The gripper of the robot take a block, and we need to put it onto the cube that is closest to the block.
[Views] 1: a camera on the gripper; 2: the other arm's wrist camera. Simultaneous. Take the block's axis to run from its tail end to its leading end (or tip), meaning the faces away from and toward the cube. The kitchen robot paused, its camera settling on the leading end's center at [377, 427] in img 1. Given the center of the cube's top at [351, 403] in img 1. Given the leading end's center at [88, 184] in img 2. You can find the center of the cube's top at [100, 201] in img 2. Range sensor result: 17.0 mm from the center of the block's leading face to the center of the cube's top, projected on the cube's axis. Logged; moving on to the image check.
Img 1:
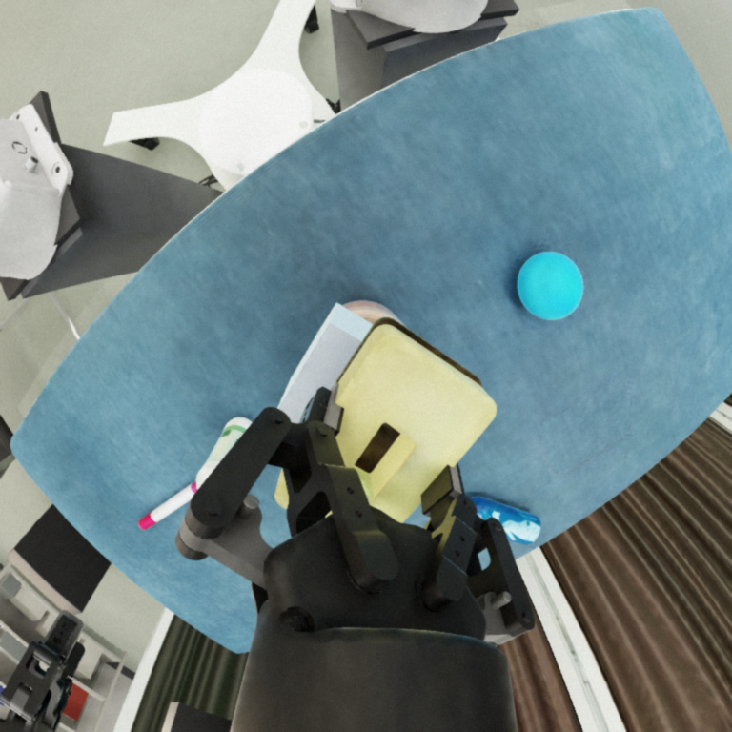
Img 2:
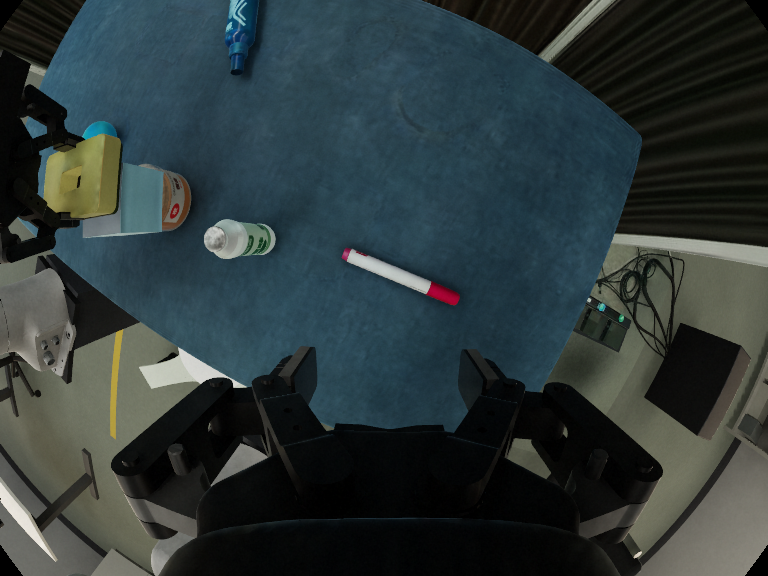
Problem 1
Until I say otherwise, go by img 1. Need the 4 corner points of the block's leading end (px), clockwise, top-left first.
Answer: [381, 311], [484, 379], [374, 514], [278, 467]
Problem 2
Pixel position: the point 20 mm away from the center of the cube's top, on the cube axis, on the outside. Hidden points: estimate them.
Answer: [350, 419]
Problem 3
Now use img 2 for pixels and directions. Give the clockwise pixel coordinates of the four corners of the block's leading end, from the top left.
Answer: [65, 161], [125, 140], [119, 213], [61, 223]
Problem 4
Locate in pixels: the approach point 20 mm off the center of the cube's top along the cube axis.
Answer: [86, 200]
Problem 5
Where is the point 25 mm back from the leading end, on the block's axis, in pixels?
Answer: [70, 182]
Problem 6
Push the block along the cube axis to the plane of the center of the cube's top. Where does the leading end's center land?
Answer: [100, 186]
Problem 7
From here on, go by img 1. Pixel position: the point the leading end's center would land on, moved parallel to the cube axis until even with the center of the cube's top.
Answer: [376, 413]
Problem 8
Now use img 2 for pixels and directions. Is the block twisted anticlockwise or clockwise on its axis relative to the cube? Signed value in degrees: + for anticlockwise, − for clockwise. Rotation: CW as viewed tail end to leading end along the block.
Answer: -1
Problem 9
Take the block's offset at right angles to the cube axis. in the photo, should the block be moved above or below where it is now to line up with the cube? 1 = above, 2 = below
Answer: 2
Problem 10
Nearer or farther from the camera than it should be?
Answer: farther
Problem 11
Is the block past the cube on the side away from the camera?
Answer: Yes
